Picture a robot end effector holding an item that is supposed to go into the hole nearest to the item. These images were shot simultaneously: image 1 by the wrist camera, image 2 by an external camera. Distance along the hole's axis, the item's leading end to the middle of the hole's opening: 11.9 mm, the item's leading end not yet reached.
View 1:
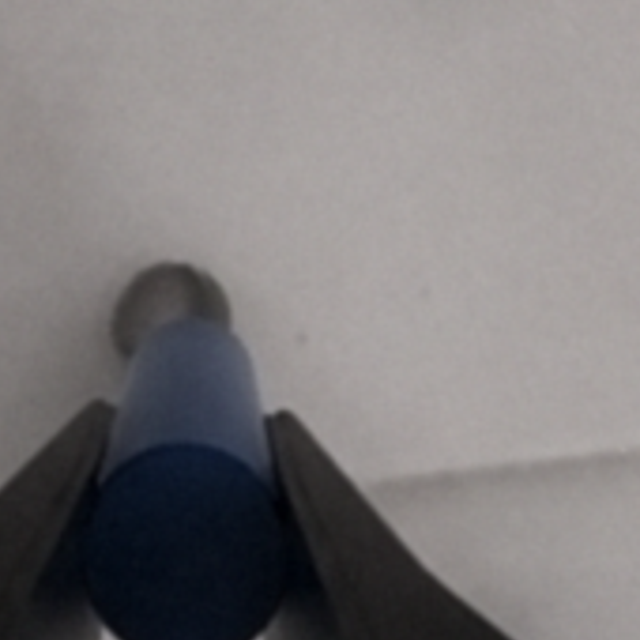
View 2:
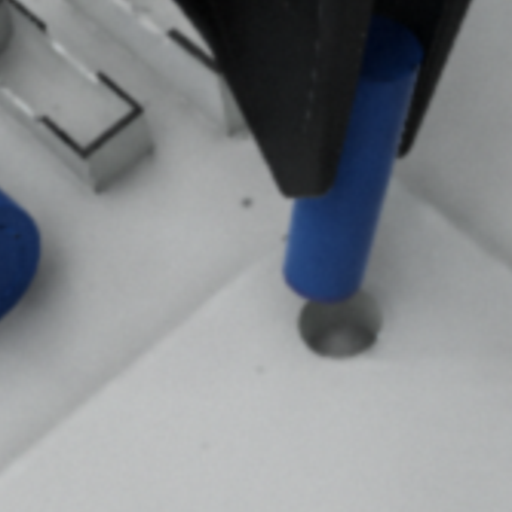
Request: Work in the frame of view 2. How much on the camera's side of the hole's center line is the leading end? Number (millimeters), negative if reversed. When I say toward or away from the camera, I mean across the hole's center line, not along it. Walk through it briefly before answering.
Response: View 2: leading end at (323,273), hole at (340,321)
View 1: leading end at (192,381), hole at (172,324)
Let g be the gap along the axis, d the offset away from view 2's camera, and s the offset to the right in view 2
s ≈ -2.6 mm
In view 2 it looks 9.3 mm out along the axis: 0.53 g + 0.85 d + 0.01 s = 9.3
In view 1 it looks 3.4 mm across the axis (down is positive): 0.99 d + 0.11 s = 3.4
Solving: g = 11.6 mm, d = 3.7 mm
Final answer: -3.7
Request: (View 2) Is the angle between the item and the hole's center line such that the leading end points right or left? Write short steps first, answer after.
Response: Leading end at (323,273)
30 mm back along its center line: (349,148)
If it were straight, that would be at (313,170)
The difference has a component of 37.1 px right
At about 6.02 px/mm, that's 37.1 / 6.02 = 6.2 mm
Its tail end leans asin(6.2 / 30) = 12° that way, so its leading end points left
Final answer: left
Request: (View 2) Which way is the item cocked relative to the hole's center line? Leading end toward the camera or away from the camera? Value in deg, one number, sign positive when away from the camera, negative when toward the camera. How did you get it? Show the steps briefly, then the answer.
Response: Leading end at (323,273)
30 mm back along its center line: (349,148)
If it were straight, that would be at (313,170)
The difference has a component of 20.9 px away from the camera
At about 4.83 px/mm, that's 20.9 / 4.83 = 4.3 mm
Its tail end leans asin(4.3 / 30) = 8° that way, so its leading end points toward the camera
Final answer: -8
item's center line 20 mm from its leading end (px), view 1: (189,431)
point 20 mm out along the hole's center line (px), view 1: (209,360)
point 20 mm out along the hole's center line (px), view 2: (336,263)
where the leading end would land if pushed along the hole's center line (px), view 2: (325,307)
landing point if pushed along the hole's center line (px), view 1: (171,358)
